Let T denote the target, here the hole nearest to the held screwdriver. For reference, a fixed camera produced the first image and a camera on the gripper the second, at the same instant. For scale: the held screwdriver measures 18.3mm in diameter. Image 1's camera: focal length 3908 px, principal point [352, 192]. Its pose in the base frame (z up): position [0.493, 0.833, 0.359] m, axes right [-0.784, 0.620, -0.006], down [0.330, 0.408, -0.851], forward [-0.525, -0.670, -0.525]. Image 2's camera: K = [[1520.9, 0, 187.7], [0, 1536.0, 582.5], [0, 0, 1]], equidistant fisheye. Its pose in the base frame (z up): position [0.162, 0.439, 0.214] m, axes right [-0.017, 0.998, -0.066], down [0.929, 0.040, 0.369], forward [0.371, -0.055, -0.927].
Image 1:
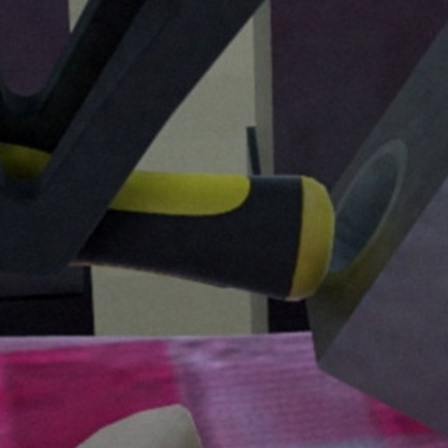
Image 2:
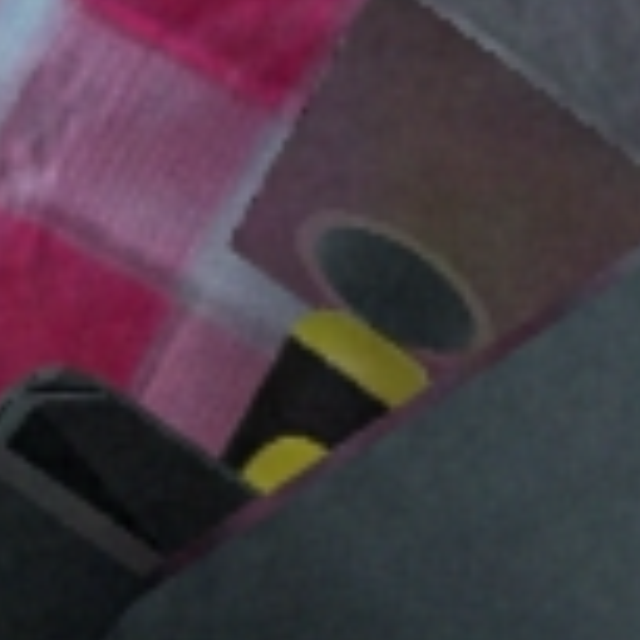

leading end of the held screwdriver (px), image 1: [327, 242]
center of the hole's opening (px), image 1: [362, 212]
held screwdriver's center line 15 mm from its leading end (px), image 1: [226, 230]
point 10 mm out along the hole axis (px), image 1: [304, 181]
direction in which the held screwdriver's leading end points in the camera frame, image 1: [0.98, 0.11, 0.15]
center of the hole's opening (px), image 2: [393, 291]
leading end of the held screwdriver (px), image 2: [385, 341]
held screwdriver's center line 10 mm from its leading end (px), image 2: [331, 416]
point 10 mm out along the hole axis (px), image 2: [345, 362]
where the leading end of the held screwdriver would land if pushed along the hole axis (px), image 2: [397, 323]
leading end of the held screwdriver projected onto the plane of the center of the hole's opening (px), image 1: [342, 250]

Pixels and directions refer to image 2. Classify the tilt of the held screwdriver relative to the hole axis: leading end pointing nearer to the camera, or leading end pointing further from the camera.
nearer

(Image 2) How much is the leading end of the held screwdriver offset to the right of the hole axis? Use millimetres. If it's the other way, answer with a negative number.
2.3

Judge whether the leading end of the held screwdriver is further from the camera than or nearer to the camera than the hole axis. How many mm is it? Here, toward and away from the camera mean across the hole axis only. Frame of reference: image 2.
further, 5.8 mm

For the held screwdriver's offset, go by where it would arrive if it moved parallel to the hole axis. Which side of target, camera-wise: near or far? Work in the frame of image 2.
Far.

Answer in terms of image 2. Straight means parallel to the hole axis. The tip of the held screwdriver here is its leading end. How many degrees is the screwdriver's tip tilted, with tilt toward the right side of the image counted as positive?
2°

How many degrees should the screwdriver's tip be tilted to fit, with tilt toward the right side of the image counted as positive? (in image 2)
-2°

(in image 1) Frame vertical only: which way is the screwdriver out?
Toward the bottom

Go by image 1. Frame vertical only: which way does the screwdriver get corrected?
Toward the top

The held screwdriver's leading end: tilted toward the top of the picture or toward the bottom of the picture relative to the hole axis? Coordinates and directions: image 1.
up

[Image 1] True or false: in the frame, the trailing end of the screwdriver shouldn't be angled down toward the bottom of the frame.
True
